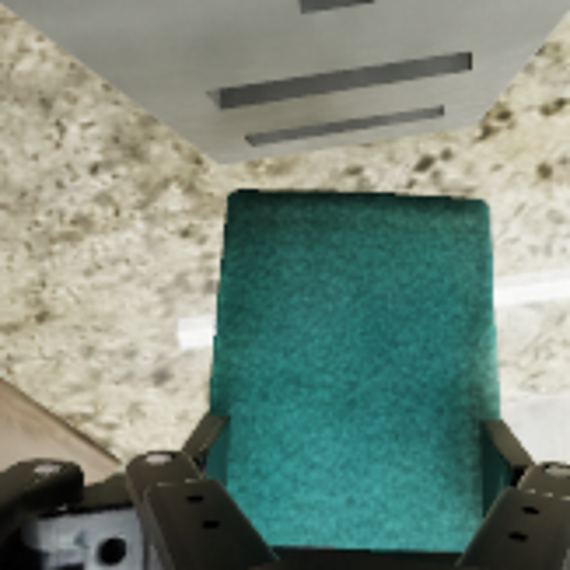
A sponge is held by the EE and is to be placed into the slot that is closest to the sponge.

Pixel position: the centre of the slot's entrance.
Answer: (343, 80)
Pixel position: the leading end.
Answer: (361, 201)
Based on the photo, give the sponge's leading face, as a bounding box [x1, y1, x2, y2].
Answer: [231, 186, 483, 215]
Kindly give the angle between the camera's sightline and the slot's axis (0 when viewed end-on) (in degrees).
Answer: 74
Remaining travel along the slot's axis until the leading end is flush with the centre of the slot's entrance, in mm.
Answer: 34.1 mm
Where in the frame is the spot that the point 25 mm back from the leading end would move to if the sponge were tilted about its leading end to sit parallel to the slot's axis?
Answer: (374, 290)
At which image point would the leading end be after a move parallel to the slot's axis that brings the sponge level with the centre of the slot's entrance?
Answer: (343, 81)
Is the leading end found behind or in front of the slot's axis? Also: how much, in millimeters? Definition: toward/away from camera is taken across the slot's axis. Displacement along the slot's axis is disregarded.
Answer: Hard to tell from this view: somewhere between 6.0 mm in front and 9.0 mm behind. I'd look again from closer, or from another side.
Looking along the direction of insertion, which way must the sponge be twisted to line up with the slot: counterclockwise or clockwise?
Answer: counterclockwise
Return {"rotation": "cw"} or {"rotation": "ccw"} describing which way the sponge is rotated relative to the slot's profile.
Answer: {"rotation": "cw"}
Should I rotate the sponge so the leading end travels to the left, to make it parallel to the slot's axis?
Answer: Yes
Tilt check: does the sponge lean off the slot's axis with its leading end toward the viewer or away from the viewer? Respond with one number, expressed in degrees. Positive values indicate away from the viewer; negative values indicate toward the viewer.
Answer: 15
